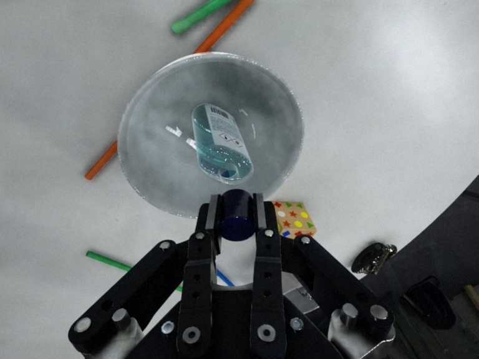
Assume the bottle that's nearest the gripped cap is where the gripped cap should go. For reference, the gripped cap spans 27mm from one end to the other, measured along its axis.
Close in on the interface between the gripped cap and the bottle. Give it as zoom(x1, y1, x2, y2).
zoom(180, 150, 290, 260)
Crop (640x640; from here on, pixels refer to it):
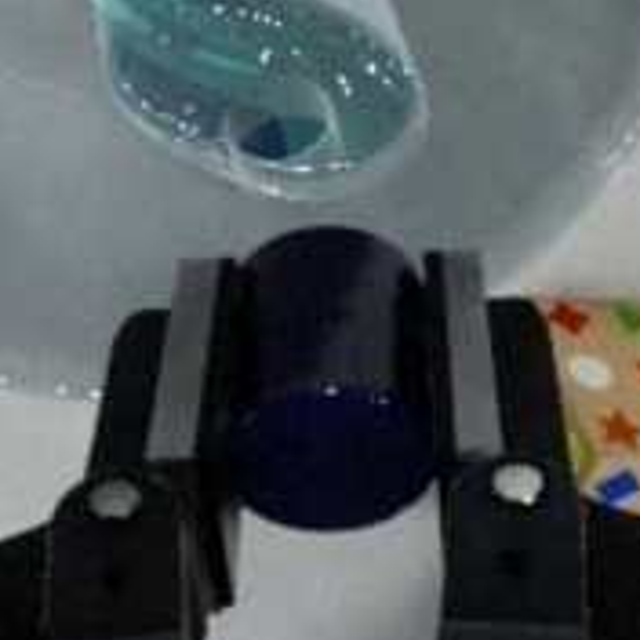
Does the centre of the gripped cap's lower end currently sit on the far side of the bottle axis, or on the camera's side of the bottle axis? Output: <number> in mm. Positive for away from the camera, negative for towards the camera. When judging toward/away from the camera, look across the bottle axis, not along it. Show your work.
Leading end at (327, 297), bottle at (279, 118)
Gap along the axis ≈ 35.8 mm
Pushed straight on, it lands at (278, 120)
Its miss has a component of 2.3 px away from the camera
Scale that way ≈ 5.63 px/mm
Offset = 2.3 / 5.63 = 0.4 mm
Final answer: 0.4
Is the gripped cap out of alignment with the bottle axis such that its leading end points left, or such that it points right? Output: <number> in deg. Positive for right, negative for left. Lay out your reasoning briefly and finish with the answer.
Leading end at (327, 297)
20 mm back along its center line: (328, 421)
If it were straight, that would be at (361, 419)
The difference has a component of 32.9 px left
At about 8.91 px/mm, that's 32.9 / 8.91 = 3.7 mm
Its rear end leans asin(3.7 / 20) = 11° that way, so its leading end points right
Final answer: 11
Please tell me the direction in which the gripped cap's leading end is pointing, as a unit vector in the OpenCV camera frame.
[-0.01, -0.64, 0.77]
